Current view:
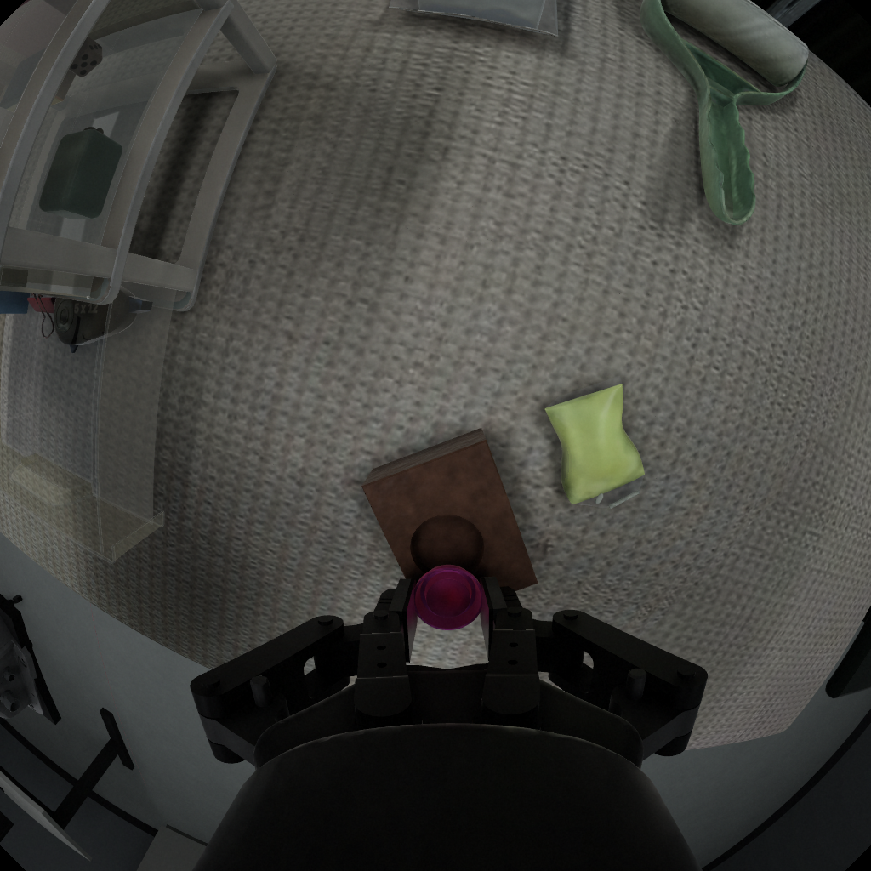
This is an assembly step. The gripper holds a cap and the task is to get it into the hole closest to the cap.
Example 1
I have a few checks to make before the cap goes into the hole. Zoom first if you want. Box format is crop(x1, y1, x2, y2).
crop(310, 440, 540, 670)
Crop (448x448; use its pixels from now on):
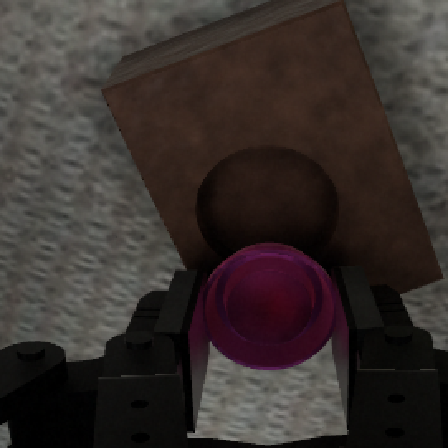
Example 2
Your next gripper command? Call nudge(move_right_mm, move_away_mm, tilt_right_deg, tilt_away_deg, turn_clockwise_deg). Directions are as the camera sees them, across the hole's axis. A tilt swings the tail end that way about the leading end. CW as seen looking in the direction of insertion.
nudge(-0.8, -17.7, -1, 9, 0)
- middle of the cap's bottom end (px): [269, 292]
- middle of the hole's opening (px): [267, 211]
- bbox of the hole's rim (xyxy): [195, 145, 339, 272]
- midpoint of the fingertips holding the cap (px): [269, 319]
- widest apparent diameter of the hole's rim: 143 px
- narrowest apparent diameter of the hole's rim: 126 px
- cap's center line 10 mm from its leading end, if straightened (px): [268, 317]
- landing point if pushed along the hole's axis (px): [269, 277]
